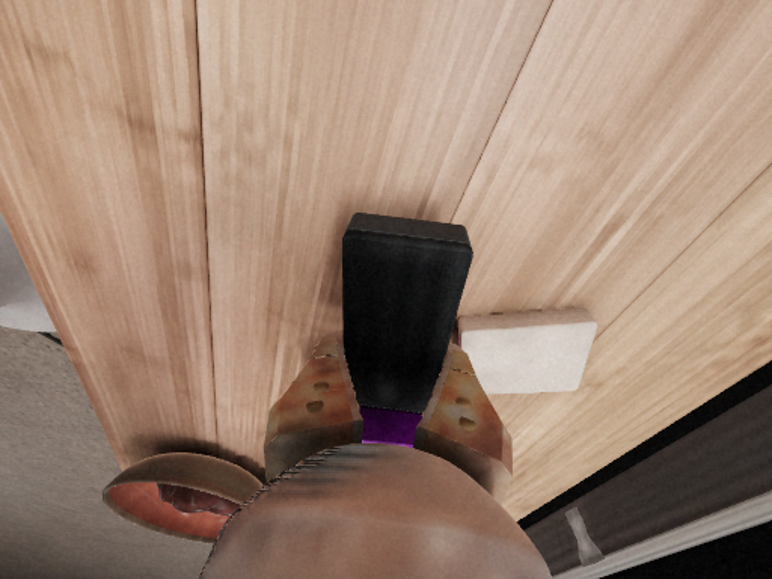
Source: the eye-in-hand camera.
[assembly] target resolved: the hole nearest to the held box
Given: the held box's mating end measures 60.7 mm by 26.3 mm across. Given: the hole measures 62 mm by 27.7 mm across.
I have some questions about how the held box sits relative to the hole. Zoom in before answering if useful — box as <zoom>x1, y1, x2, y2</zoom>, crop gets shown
<zoom>260, 200, 550, 490</zoom>
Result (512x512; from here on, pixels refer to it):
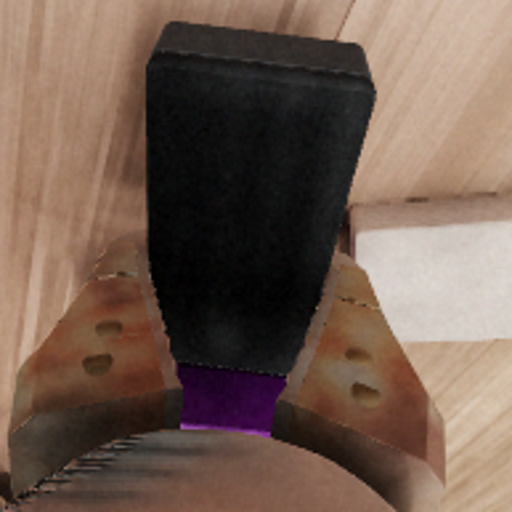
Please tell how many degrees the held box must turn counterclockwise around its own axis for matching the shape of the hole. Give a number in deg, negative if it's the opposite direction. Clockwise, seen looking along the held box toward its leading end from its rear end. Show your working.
Across its leading end, its midline runs from (158,332) to (297,349)
Matched to the hole, that would run from (158,333) to (297,348)
So it's rolled about 1° clockwise
So: 1
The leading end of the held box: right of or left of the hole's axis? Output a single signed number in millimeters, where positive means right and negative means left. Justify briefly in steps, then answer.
Leading end at (227,341), hole at (233,342)
Gap along the axis ≈ 4.6 mm
Pushed straight in, it lands at (226,347)
Its miss has a component of 5.8 px left
Scale that way ≈ 2.39 px/mm
Offset = 5.8 / 2.39 = 2.4 mm
So: -2.4
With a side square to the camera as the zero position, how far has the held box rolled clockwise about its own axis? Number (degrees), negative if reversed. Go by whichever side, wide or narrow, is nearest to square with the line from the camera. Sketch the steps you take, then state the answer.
Across its leading end, its midline runs from (158,332) to (297,349)
Square to the camera, that would run from (158,330) to (297,352)
So it's rolled about 2° counterclockwise
So: -2
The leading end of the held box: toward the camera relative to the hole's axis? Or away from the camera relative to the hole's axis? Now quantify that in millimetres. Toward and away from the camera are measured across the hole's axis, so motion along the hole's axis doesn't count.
Toward, 3.0 mm
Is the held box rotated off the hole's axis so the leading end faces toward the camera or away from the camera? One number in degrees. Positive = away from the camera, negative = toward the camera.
1
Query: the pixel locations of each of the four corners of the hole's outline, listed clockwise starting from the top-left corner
(165,308), (304,323), (308,381), (154,363)
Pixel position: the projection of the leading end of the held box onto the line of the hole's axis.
(234,336)
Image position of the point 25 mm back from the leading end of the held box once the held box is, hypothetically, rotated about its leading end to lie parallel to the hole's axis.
(233,301)
